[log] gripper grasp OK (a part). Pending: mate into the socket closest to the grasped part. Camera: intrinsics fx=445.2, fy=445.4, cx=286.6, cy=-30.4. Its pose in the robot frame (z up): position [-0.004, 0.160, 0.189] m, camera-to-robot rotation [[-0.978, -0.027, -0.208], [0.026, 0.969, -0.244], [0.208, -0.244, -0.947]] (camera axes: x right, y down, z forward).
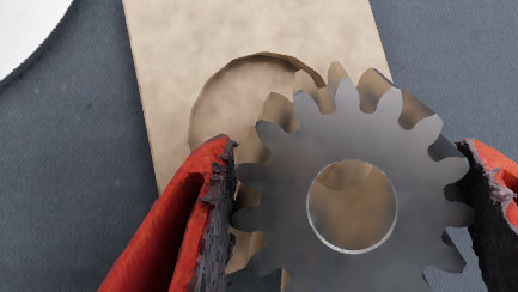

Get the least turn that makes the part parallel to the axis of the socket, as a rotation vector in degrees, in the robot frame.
[10, -14, 0]
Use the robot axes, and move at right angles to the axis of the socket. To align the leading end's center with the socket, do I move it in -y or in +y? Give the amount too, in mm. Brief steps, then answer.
Move right ≈ -12.4 mm, along [-1.00, 0.03, 0.00]
Move down in the image ≈ -3.1 mm, along [0.03, 1.00, 0.00]
y: -12.4 × 0.03 + -3.1 × 1.0 = -3.5 mm
Answer: -y, 3.5 mm
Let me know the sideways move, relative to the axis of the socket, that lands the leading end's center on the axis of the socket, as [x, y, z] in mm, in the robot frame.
[12.3, -3.4, 0.0]
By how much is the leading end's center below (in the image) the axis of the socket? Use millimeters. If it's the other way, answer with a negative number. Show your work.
Leading end at (339, 155), socket at (267, 131)
Gap along the axis ≈ 26.6 mm
Pushed straight in, it lands at (309, 141)
Its miss has a component of 11.6 px down in the image
Scale that way ≈ 3.77 px/mm
Offset = 11.6 / 3.77 = 3.1 mm
Answer: 3.1
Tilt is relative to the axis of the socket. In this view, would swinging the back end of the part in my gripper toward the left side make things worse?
Yes
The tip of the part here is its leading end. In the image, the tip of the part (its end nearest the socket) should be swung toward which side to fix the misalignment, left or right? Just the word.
left
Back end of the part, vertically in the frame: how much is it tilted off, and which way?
10°, down
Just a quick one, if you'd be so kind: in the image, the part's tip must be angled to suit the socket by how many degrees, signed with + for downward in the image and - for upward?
+10°
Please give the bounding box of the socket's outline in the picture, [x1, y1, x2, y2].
[187, 51, 340, 217]
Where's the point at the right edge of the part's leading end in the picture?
(434, 160)
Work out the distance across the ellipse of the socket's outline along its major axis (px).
166 px
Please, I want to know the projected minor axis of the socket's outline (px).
152 px
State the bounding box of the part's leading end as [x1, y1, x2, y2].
[248, 61, 434, 252]
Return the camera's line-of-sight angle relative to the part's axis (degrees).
19 degrees
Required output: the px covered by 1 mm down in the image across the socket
3.8
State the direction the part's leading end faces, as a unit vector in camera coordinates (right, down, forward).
[0.03, 0.08, 1.00]
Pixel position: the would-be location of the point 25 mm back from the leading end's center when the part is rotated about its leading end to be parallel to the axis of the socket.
(385, 177)
